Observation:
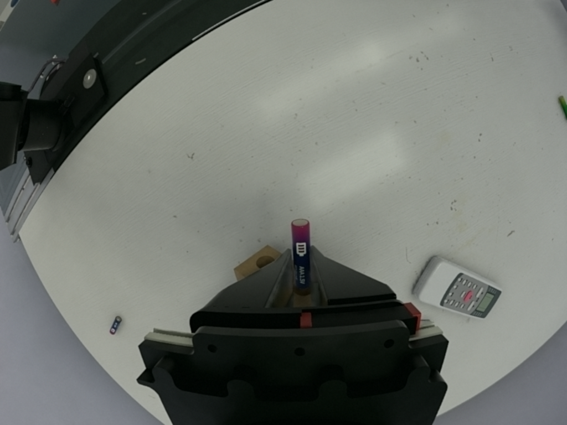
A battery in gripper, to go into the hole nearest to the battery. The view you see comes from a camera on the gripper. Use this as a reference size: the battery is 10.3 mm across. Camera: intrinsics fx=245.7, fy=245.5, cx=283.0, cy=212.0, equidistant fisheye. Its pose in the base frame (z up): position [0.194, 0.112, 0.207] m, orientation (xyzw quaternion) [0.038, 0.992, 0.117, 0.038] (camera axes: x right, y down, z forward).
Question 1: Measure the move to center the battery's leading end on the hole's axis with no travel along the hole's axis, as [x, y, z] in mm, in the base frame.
[-0.1, -0.6, -1.6]

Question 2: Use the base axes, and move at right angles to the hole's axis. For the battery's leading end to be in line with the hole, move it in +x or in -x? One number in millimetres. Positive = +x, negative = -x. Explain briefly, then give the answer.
Move right ≈ 0.1 mm, along [-1.00, 0.03, -0.01]
Move away from the camera ≈ 1.7 mm, along [0.00, -0.36, -0.93]
x: 0.1 × -1.0 + 1.7 × 0.0 = -0.1 mm
Answer: -0.1

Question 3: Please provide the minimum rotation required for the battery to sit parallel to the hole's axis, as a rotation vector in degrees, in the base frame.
[-10, 0, -1]

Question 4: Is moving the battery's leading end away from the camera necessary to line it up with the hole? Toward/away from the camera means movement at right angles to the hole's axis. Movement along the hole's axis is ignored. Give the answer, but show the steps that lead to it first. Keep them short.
Leading end at (303, 285), hole at (303, 287)
Gap along the axis ≈ 4.1 mm
Pushed straight in, it lands at (303, 289)
Its miss has a component of 2.1 px toward the camera
Scale that way ≈ 1.22 px/mm
Offset = 2.1 / 1.22 = 1.7 mm
Answer: Yes

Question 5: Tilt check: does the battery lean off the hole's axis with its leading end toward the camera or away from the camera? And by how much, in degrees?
10° toward

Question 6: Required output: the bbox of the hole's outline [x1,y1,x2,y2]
[292, 279, 314, 295]

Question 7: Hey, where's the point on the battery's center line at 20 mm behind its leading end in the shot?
(302, 259)

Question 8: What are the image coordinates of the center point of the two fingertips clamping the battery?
(302, 268)

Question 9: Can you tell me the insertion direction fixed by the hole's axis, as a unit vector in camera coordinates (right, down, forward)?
[0.07, 0.82, 0.56]

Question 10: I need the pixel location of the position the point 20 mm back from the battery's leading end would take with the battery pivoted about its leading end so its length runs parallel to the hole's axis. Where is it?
(302, 263)

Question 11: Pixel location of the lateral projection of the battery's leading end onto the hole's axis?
(303, 283)
